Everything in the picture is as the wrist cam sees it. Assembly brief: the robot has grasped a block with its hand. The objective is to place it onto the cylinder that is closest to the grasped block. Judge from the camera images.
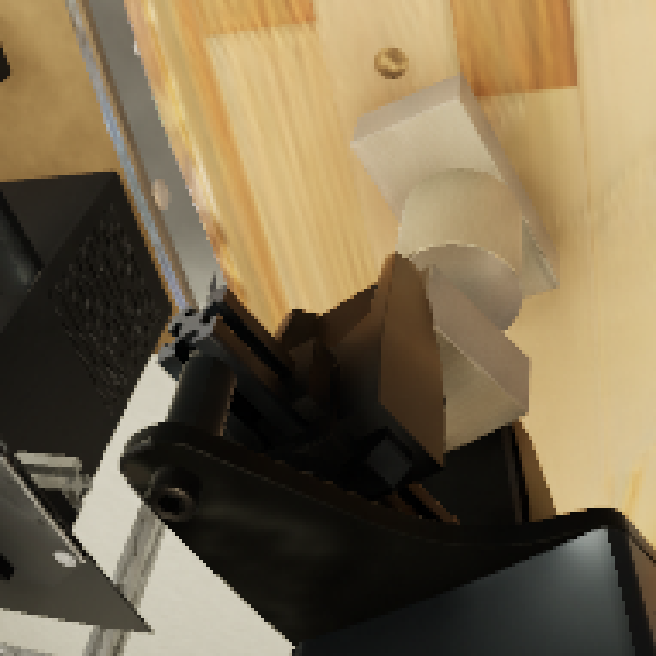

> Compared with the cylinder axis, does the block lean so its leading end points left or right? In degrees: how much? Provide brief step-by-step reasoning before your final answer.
Leading end at [422, 347]
10 mm back along its center line: [416, 384]
If it were straight, that would be at [418, 384]
The difference has a component of 1.5 px left
At about 5.46 px/mm, that's 1.5 / 5.46 = 0.3 mm
Its tail end leans asin(0.3 / 10) = 2° that way, so its leading end points right
Answer: 2 deg right

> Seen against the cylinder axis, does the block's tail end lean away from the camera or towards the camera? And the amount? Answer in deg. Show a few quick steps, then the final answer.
If it were straight, the block would be seen about 44° from end-on
It's seen about 44° from end-on
Its tail end leans 44 - 44 = 0°
Answer: 0 deg

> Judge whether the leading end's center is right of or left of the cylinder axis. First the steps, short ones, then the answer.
Leading end at [422, 347], cylinder at [455, 297]
Gap along the axis ≈ 21.6 mm
Pushed straight on, it lands at [432, 278]
Its miss has a component of 25.2 px left
Scale that way ≈ 4.66 px/mm
Offset = 25.2 / 4.66 = 5.4 mm
Answer: Left

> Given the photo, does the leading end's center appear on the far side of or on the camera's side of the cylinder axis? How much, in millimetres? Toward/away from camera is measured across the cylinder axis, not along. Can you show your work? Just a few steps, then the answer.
Leading end at [422, 347], cylinder at [455, 297]
Gap along the axis ≈ 21.6 mm
Pushed straight on, it lands at [432, 278]
Its miss has a component of 16.9 px towards the camera
Scale that way ≈ 3.57 px/mm
Offset = 16.9 / 3.57 = 4.7 mm
Answer: 4.7 mm to the camera's side
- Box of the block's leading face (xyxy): [314, 260, 533, 419]
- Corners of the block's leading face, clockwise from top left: [314, 333], [432, 260], [533, 359], [414, 419]
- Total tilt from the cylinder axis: 2 deg
